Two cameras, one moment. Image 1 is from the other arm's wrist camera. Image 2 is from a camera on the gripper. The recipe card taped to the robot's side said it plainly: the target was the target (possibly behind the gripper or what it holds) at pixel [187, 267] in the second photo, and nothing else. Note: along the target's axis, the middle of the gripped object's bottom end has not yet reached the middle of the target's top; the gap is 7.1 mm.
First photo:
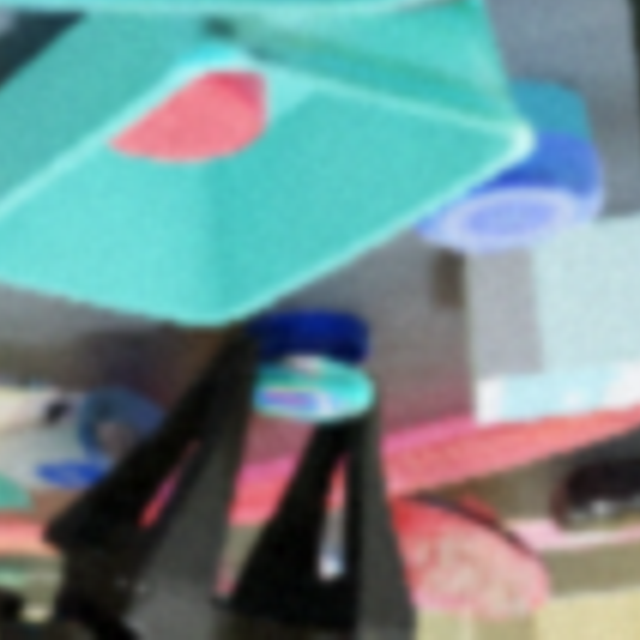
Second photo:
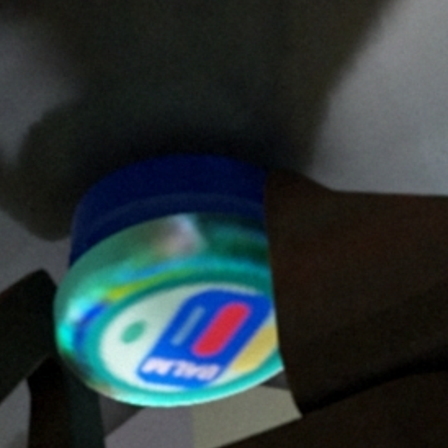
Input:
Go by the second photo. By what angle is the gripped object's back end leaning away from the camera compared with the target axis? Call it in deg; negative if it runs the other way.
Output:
-5
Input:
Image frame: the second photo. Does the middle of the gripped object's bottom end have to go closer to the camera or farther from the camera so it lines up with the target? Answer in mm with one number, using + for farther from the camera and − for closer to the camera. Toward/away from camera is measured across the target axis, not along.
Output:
+2
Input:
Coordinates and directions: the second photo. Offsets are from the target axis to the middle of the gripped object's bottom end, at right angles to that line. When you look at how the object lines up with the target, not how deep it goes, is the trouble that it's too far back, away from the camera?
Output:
No
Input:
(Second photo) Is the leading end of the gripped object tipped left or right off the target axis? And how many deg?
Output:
Left, 7°
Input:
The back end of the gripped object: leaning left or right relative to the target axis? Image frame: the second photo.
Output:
Right
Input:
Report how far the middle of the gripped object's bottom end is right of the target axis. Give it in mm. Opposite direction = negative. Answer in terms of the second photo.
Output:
-1
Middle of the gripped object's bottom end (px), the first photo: (303, 379)
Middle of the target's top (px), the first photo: (307, 355)
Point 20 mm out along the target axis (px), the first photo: (308, 421)
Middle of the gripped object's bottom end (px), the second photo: (186, 302)
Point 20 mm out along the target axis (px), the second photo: (194, 389)
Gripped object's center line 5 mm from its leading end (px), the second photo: (191, 331)
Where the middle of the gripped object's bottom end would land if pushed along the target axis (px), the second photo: (184, 261)
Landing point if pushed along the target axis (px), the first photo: (303, 356)
